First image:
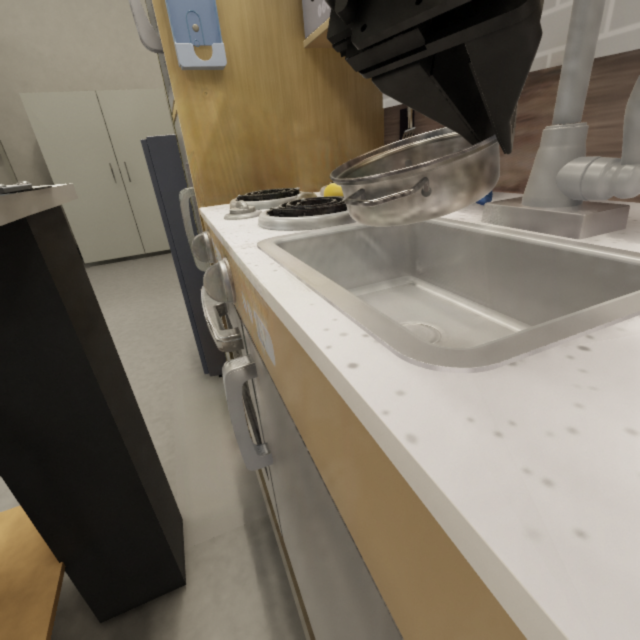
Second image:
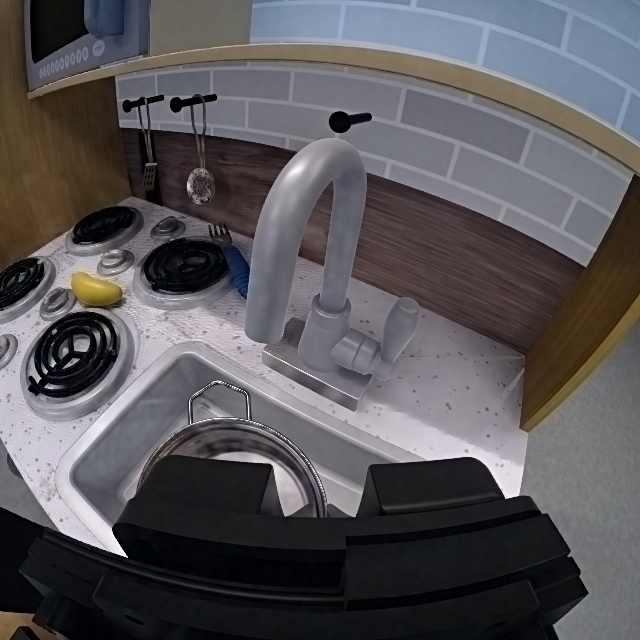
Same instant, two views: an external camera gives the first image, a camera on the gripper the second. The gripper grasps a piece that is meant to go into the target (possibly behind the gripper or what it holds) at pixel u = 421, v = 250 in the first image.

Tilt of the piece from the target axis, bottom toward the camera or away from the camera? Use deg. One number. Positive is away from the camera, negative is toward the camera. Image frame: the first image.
8

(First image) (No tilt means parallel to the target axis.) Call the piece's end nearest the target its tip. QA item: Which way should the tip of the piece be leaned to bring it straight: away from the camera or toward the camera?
The tip should be leaned 8° toward the camera.

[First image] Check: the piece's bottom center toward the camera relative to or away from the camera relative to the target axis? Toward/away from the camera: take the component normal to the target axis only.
Toward

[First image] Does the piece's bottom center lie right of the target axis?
No

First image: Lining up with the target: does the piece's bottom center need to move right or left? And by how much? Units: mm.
Right, 2.1 mm

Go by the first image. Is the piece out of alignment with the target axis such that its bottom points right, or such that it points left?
Right

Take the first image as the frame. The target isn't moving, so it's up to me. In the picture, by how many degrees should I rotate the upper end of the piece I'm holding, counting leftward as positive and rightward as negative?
-11°
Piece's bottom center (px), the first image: (420, 201)
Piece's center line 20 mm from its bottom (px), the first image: (415, 168)
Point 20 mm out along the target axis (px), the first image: (422, 222)
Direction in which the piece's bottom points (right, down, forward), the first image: [0.30, 0.82, 0.49]
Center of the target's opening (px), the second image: (237, 492)
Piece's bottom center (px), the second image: (238, 512)
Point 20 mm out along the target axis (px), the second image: (233, 484)
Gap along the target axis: 37.3 mm
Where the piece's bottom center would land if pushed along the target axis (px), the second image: (245, 523)
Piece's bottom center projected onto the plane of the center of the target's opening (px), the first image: (418, 260)
